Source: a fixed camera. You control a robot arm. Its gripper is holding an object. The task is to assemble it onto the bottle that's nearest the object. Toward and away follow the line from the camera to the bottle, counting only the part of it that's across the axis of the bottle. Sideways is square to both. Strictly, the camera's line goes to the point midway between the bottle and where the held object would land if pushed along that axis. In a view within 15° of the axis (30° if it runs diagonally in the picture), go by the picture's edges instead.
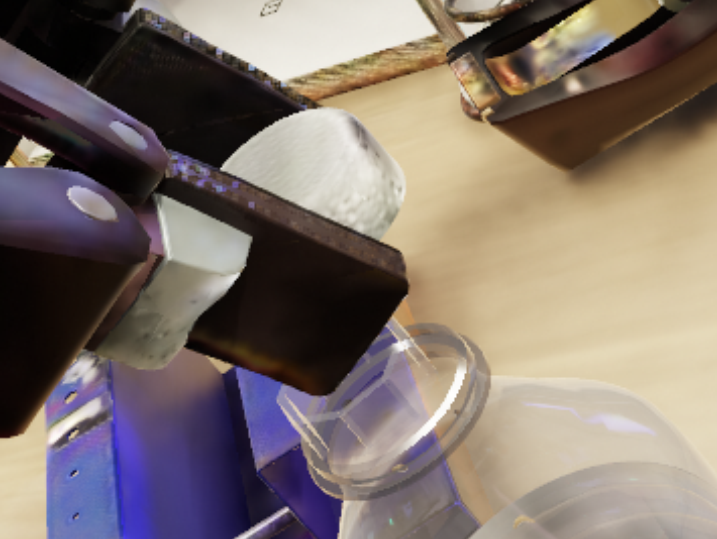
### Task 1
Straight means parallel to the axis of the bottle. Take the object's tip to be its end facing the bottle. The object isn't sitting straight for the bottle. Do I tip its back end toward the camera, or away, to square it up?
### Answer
Away

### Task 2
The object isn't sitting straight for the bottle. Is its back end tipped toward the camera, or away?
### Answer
Toward

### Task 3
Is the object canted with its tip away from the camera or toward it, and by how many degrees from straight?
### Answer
Tip away from the camera, 4°

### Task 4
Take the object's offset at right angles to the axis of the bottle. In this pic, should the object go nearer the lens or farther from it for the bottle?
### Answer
Nearer

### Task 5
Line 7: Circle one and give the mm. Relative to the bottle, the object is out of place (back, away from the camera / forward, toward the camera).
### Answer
Back, away from the camera, 8 mm

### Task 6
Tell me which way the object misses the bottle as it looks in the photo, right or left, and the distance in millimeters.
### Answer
Right, 10 millimeters
